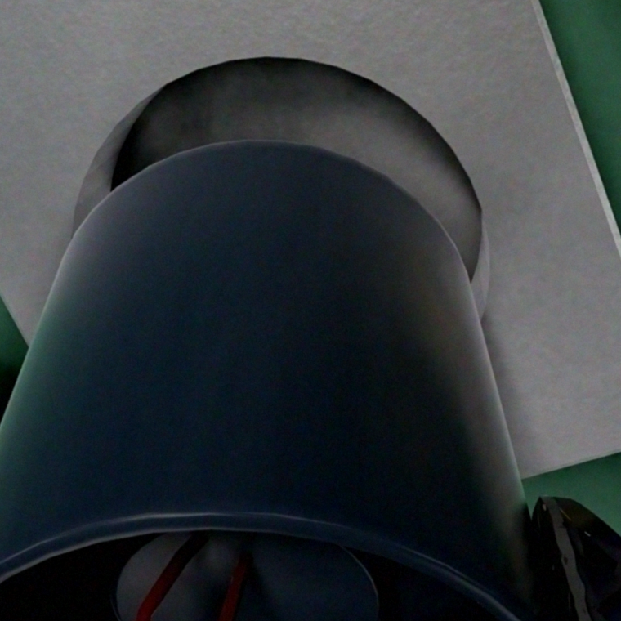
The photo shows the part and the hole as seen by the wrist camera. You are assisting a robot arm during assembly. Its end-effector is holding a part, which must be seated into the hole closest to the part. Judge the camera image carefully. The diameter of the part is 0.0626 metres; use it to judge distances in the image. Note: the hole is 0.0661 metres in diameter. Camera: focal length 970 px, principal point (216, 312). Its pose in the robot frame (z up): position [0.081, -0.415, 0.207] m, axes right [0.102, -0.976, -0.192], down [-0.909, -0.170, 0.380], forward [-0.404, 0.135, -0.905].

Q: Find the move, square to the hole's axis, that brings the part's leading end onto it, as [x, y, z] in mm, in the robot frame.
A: [5.5, 0.0, 0.0]

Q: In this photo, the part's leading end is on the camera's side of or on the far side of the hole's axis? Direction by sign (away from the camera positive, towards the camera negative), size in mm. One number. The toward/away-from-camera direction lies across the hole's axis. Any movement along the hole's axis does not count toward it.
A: 5.3

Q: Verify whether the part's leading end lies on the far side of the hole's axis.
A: Yes

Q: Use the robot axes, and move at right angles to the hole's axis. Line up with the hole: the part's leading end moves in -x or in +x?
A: +x

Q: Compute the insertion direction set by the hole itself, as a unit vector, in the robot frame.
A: [0.00, 0.00, -1.00]

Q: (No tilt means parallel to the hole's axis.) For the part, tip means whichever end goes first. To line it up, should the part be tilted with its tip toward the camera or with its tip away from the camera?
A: Tilt it 10° with its tip away from the camera.

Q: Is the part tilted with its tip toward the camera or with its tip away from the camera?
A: It's tilted 10° with its tip toward the camera.

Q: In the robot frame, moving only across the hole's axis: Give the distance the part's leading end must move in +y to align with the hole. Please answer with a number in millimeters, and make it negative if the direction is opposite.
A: 0.0

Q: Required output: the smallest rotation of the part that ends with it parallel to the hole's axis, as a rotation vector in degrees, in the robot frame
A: [-8, 12, 0]

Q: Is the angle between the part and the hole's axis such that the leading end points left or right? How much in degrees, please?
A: 10° left

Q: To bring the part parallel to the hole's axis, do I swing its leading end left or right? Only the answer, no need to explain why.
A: Right
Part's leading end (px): (261, 321)
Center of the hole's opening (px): (272, 271)
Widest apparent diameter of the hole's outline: 422 px
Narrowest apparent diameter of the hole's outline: 392 px
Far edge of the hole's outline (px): (206, 438)
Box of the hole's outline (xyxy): [72, 57, 489, 454]
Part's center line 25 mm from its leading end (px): (254, 431)
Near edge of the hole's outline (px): (351, 71)
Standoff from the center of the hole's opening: 7.3 mm
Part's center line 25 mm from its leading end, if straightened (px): (232, 396)
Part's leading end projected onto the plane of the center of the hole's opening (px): (267, 303)
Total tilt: 14°
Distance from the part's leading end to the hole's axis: 5.5 mm
